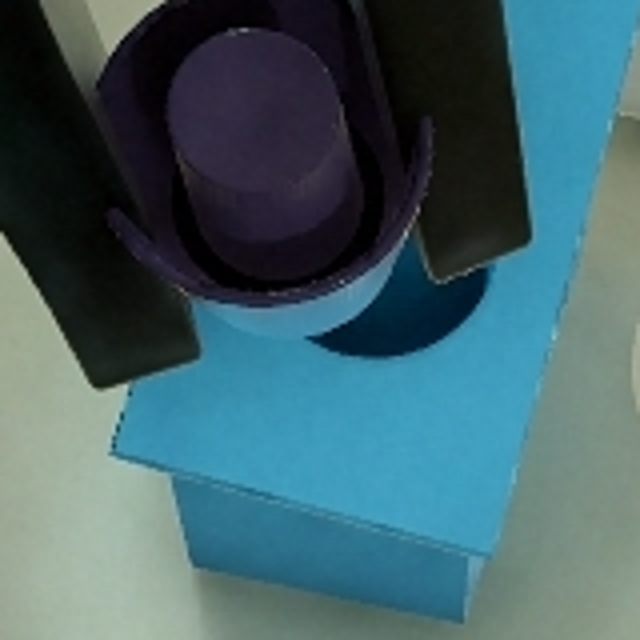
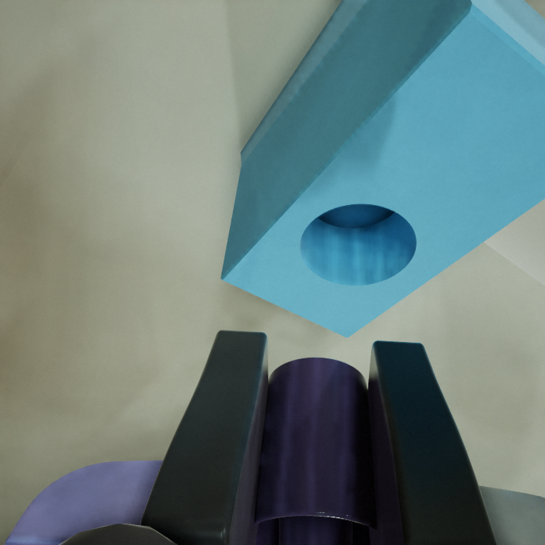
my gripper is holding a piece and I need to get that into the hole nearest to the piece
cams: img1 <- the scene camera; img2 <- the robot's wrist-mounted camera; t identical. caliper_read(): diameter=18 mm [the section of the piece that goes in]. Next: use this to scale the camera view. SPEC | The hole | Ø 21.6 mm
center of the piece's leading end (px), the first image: (287, 228)
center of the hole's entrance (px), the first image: (374, 234)
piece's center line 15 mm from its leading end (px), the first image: (271, 173)
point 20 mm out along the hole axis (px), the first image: (373, 183)
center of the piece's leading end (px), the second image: (316, 384)
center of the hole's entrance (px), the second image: (357, 248)
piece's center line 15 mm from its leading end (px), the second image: (316, 478)
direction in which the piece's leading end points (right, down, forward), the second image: [0.07, -0.72, 0.69]
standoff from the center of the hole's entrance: 27.7 mm
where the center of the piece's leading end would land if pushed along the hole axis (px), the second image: (318, 257)
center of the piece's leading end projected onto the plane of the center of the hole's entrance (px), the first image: (306, 290)
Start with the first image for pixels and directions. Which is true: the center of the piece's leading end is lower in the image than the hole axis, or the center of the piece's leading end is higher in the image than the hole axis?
lower
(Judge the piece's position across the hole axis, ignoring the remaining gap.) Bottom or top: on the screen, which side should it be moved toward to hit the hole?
top
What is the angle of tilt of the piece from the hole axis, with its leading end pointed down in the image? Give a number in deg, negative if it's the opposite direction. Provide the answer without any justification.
+2
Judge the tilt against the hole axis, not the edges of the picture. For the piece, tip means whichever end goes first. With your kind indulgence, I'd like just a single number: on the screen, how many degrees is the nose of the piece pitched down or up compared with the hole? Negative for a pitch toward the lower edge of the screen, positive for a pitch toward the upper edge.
-2°
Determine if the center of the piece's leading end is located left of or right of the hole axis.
left
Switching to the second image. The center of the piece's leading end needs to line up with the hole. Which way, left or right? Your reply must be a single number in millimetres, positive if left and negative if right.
-7.3
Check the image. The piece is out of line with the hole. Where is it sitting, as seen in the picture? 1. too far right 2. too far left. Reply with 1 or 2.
2
